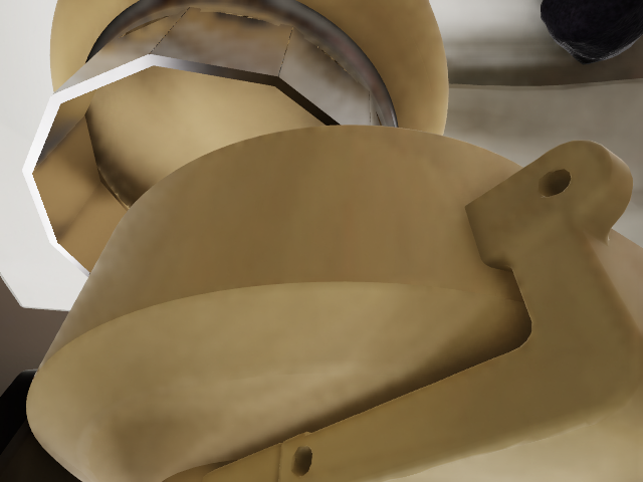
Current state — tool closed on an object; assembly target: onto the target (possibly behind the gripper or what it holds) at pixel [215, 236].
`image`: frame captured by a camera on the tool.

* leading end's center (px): (343, 332)
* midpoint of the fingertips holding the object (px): (342, 374)
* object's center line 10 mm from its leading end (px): (343, 395)
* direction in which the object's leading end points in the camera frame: [0.04, -0.70, 0.72]
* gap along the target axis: 17.0 mm
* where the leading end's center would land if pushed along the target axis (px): (345, 251)
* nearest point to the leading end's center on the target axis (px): (189, 315)
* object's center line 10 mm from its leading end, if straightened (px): (342, 395)
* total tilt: 1°
